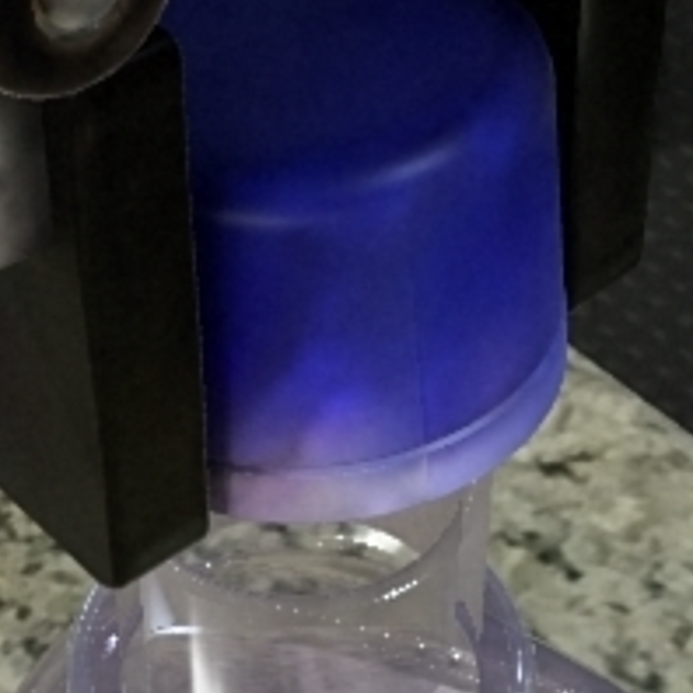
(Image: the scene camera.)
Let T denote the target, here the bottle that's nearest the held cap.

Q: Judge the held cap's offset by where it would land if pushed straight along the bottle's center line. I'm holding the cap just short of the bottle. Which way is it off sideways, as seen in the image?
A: Right.
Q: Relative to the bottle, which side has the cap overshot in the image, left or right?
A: Right
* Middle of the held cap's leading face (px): [321, 360]
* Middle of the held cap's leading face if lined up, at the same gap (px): [295, 387]
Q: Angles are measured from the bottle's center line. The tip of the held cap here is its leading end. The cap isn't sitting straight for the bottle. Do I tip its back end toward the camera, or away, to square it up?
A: Toward
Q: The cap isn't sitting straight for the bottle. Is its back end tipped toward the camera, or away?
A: Away
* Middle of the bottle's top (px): [296, 467]
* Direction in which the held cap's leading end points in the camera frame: [0.15, 0.78, 0.61]
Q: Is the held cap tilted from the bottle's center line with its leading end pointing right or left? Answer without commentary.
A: Right
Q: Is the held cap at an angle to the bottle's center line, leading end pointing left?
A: No
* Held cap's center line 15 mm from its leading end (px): [300, 166]
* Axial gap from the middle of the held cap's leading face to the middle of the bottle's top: 7.3 mm
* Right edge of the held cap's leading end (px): [566, 343]
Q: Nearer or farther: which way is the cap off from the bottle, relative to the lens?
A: Farther
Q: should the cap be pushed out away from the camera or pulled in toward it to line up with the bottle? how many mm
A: pulled in toward the camera, 2.5 mm
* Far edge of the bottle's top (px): [296, 334]
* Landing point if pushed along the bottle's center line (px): [321, 440]
